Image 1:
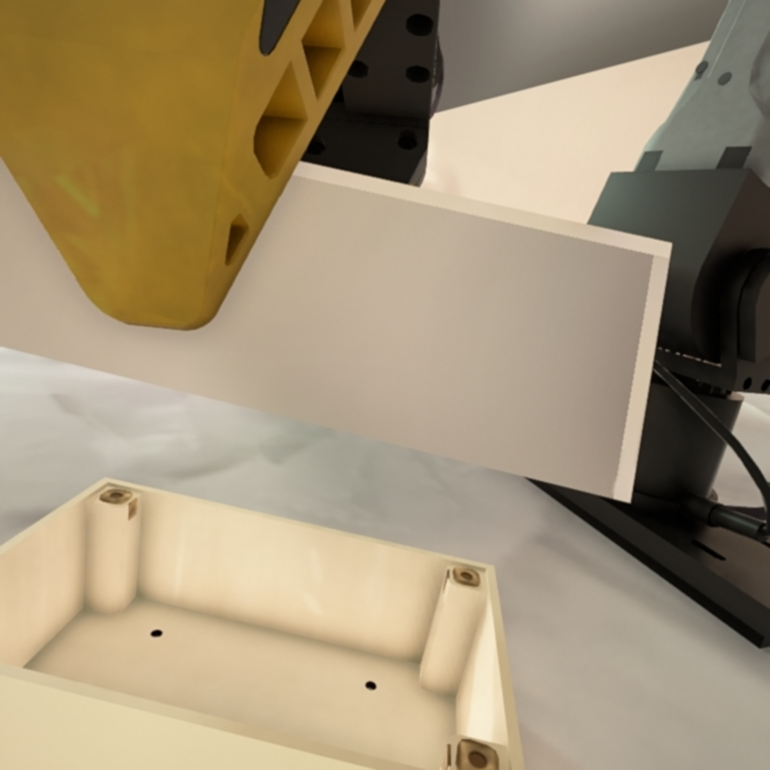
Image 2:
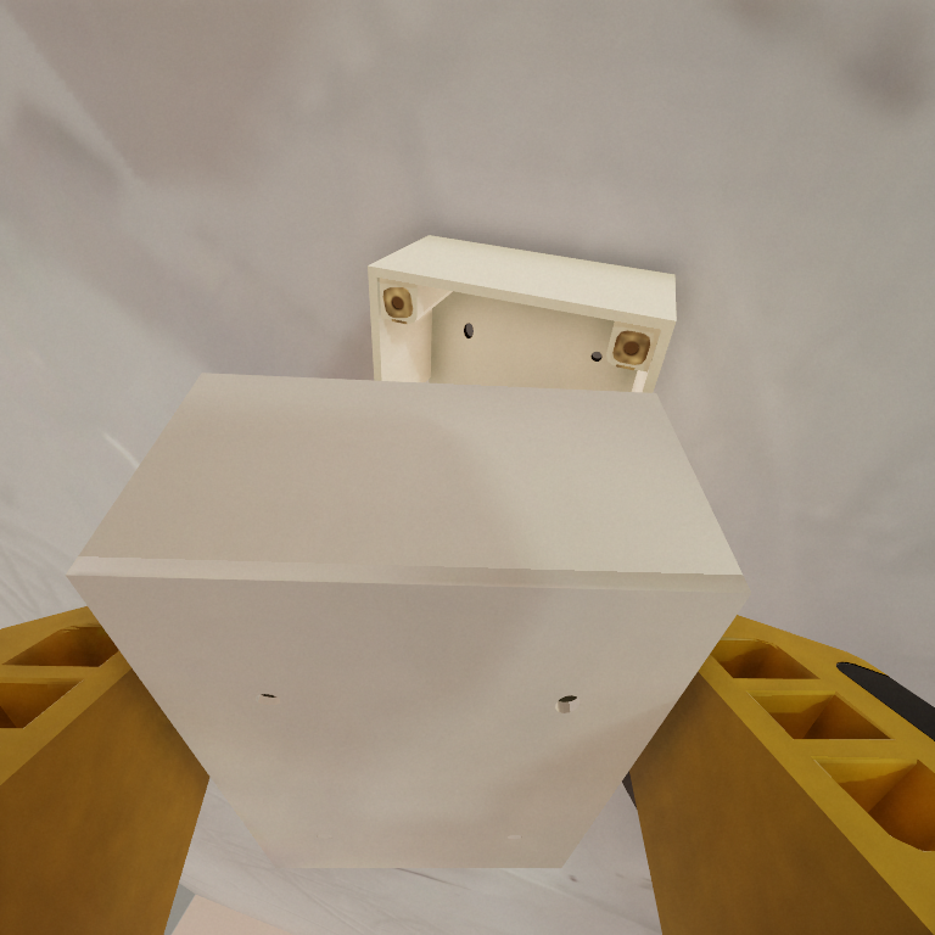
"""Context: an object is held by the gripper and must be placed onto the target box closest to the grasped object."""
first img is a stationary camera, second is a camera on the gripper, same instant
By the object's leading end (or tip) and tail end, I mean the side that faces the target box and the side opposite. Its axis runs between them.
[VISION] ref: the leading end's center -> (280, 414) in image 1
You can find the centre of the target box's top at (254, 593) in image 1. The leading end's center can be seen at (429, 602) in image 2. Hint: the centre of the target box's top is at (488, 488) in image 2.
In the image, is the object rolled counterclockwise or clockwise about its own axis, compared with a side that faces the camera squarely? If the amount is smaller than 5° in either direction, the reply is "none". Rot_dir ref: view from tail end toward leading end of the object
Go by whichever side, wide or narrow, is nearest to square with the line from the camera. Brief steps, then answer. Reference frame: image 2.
Across its leading end, its midline runs from (272, 598) to (582, 605)
Square to the camera, that would run from (272, 596) to (581, 607)
So it's rolled about 1° counterclockwise
So: none
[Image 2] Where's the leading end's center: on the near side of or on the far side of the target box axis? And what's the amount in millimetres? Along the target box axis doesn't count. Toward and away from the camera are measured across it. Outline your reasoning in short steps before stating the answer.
Image 2: leading end at (429, 602), target box at (488, 488)
Image 1: leading end at (280, 414), target box at (254, 593)
Let g be the gap along the axis, d the offset away from image 2's camera, and s the offset to the right in image 2
s ≈ -0.8 mm
In image 2 it looks 28.0 mm out along the axis: 0.67 g + 0.74 d = 28.0
In image 1 it looks 32.9 mm out along the axis: 0.81 g - 0.28 d + 0.52 s = 32.9
Solving: g = 41.3 mm, d = 0.5 mm
So: Far side, 0.5 mm
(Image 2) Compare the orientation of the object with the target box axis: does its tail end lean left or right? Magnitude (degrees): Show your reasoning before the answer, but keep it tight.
Leading end at (429, 602)
30 mm back along its center line: (422, 748)
If it were straight, that would be at (364, 735)
The difference has a component of 57.5 px right
At about 5.77 px/mm, that's 57.5 / 5.77 = 10.0 mm
Its tail end leans asin(10.0 / 30) = 19° that way, so its leading end points left
So: Right, 19°
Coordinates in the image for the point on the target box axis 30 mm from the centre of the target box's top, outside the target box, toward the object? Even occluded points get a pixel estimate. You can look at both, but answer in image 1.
(273, 465)
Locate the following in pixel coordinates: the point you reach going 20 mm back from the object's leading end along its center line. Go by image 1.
(306, 316)
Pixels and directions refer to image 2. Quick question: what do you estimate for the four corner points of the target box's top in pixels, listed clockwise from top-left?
(366, 264), (678, 320), (572, 640), (385, 579)
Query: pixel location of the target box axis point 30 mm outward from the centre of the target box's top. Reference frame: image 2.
(451, 565)
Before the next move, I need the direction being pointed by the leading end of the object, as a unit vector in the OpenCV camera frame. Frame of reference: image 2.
[-0.01, -0.65, 0.76]
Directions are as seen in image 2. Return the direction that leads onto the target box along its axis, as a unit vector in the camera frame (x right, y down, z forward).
[0.32, -0.57, 0.75]
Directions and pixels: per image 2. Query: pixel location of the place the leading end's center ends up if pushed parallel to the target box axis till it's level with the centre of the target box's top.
(485, 487)
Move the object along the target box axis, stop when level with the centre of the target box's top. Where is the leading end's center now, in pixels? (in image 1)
(253, 596)
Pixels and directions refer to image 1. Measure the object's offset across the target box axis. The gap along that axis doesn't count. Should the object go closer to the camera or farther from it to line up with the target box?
Farther
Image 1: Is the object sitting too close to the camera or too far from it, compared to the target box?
Too close
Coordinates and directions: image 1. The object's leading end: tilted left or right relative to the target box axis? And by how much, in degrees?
Left, 6°
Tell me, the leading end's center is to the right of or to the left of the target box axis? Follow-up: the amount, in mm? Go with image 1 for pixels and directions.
Left, 0.1 mm
